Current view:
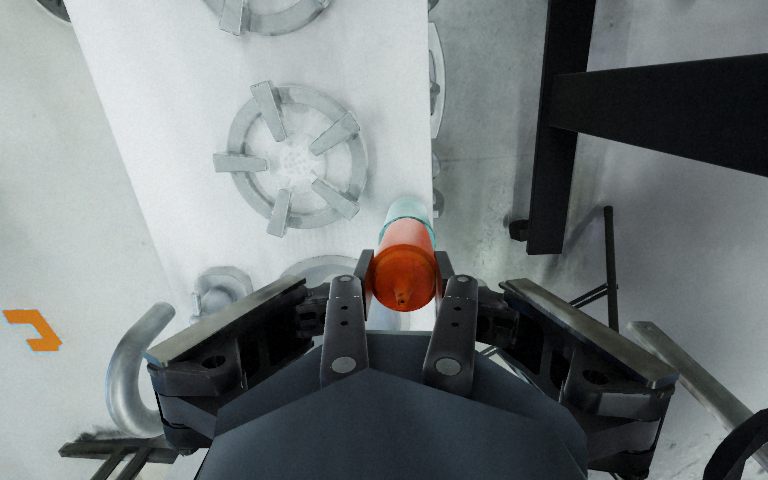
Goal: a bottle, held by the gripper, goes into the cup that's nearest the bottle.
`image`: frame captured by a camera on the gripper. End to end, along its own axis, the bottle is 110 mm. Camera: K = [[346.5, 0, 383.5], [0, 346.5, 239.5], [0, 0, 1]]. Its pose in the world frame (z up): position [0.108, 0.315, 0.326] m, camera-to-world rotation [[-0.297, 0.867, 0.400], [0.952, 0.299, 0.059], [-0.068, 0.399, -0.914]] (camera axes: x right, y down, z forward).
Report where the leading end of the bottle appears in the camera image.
x=406, y=240
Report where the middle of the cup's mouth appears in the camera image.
x=406, y=243
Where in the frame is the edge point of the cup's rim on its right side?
x=434, y=244
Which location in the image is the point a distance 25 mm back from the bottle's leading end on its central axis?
x=406, y=249
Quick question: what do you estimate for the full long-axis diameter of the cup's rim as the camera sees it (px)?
55 px
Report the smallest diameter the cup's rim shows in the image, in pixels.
50 px
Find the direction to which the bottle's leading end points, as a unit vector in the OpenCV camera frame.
[0.08, -0.22, 0.97]
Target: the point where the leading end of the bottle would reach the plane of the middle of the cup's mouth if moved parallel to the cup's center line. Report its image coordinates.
x=406, y=227
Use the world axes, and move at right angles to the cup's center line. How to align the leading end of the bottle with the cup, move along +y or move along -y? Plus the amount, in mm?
+y, 4.5 mm
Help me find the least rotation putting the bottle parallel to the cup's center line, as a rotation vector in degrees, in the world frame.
[-4, 10, 0]
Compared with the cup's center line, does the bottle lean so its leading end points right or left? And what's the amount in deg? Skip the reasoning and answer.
right, 1°
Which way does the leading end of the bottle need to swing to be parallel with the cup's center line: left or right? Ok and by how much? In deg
left, 1°
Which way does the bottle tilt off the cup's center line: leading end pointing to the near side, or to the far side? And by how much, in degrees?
far side, 11°
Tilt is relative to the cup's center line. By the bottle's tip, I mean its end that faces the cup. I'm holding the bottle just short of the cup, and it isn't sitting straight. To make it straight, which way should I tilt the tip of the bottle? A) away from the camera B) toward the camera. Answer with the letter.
B
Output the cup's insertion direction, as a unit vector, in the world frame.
[0.00, 0.00, -1.00]
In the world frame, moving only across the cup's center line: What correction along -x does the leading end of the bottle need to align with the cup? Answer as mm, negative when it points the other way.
-13.4
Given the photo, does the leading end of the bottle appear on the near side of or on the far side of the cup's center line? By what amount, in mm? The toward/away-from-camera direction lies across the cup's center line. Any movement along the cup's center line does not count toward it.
near side, 14.1 mm
